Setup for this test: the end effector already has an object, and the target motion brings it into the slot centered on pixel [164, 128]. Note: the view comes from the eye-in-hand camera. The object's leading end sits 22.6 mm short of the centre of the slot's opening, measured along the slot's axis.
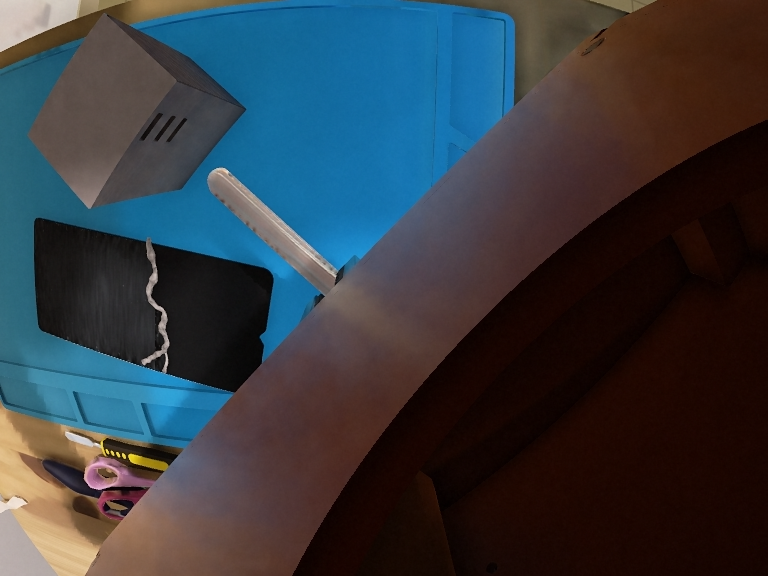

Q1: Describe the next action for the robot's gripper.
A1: Shift the object 7.6 mm towards the camera. Then guide it straight in.
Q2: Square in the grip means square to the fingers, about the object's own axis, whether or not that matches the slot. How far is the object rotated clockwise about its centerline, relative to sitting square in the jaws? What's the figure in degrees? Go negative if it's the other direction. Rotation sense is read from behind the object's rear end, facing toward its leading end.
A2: -3
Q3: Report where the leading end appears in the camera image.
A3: [211, 172]
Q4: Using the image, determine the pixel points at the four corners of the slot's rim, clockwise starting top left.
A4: [171, 115], [176, 116], [157, 141], [152, 141]
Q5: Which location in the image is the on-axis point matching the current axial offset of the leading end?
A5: [206, 169]
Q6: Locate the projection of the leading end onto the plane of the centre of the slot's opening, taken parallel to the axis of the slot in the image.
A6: [171, 133]
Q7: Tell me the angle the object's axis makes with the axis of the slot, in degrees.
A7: 1°
